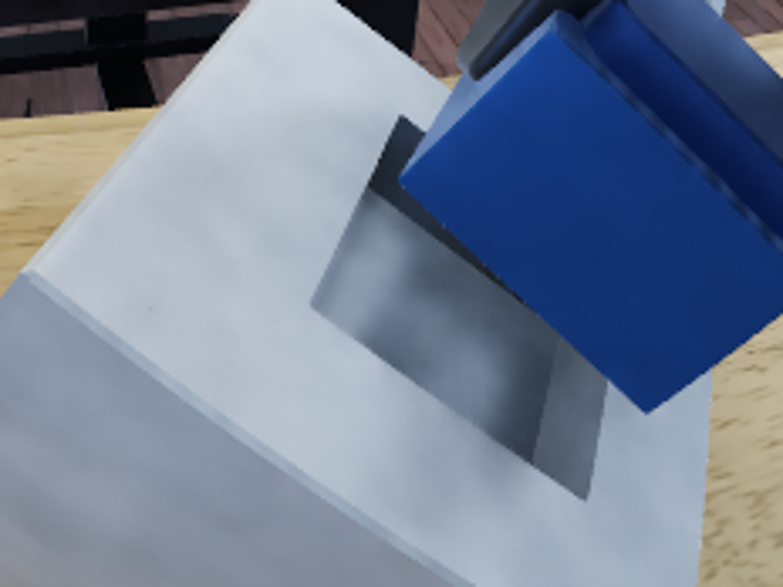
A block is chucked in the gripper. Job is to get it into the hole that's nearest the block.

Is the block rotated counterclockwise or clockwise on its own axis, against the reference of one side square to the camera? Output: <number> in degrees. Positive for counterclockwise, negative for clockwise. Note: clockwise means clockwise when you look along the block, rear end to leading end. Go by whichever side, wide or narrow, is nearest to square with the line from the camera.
+15

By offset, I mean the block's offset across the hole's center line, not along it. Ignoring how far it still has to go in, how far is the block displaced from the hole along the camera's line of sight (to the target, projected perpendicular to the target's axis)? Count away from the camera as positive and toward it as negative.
+5.4 mm

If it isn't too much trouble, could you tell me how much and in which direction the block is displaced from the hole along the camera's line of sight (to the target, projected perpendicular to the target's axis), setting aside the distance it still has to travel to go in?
5.4 mm away from the camera

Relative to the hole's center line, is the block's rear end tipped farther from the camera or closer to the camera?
farther

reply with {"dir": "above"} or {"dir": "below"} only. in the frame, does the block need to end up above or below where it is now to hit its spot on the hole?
{"dir": "below"}

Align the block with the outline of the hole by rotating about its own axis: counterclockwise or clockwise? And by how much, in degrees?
counterclockwise, 7 degrees

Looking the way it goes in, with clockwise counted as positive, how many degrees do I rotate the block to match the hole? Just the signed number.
-7
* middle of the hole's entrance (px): [489, 294]
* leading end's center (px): [551, 222]
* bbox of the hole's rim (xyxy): [307, 113, 621, 503]
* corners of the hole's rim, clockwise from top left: [400, 113], [621, 282], [587, 503], [307, 305]
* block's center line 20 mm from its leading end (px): [698, 88]
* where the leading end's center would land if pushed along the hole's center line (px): [503, 264]
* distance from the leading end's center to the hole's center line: 5.6 mm
